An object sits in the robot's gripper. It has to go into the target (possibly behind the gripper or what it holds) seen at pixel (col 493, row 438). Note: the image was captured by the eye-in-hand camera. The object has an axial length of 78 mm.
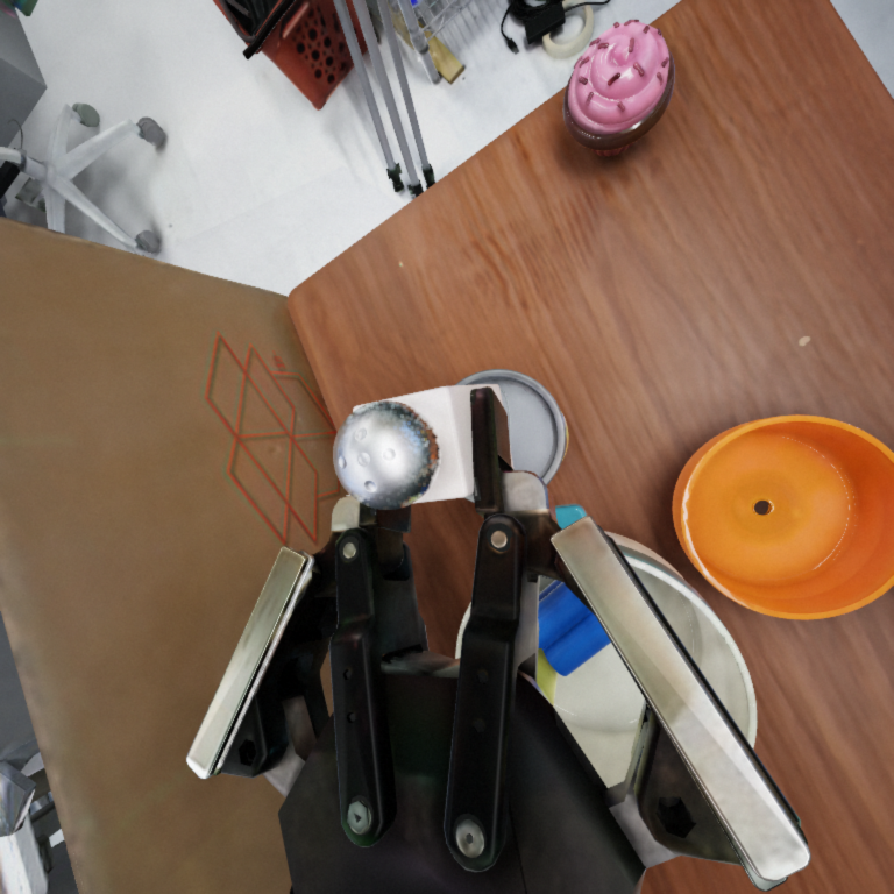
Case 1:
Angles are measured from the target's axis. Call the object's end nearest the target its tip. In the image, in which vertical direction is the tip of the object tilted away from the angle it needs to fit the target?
Up

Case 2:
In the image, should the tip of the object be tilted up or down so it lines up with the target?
down

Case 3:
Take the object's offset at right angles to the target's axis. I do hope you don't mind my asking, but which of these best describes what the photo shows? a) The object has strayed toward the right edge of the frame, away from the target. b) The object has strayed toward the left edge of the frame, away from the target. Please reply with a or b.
b

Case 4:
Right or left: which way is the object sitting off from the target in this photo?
left

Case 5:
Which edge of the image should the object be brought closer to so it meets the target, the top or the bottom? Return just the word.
bottom

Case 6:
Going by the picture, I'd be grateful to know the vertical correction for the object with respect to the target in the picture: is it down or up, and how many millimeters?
Down, 1.2 mm

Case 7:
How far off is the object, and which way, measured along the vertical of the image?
1.2 mm toward the top
